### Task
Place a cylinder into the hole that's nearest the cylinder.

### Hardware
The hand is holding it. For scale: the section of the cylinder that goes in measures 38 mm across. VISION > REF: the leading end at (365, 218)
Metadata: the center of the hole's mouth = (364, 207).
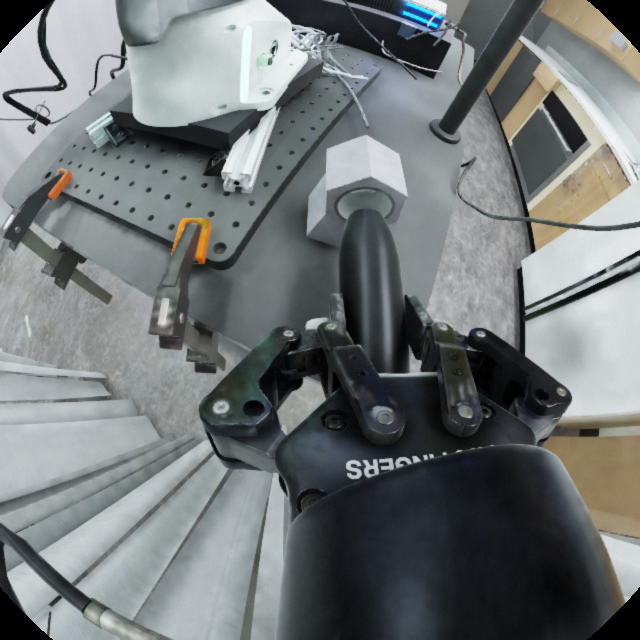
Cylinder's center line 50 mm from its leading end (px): (370, 282)
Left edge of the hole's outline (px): (337, 209)
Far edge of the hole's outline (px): (365, 222)
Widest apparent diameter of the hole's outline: 54 px
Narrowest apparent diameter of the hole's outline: 33 px
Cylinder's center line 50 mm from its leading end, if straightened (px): (368, 283)
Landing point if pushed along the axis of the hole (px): (364, 207)
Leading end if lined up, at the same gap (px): (365, 218)
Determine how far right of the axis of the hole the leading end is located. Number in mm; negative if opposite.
-0.2
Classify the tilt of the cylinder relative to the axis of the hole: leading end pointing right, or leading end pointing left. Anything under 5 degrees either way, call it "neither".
neither
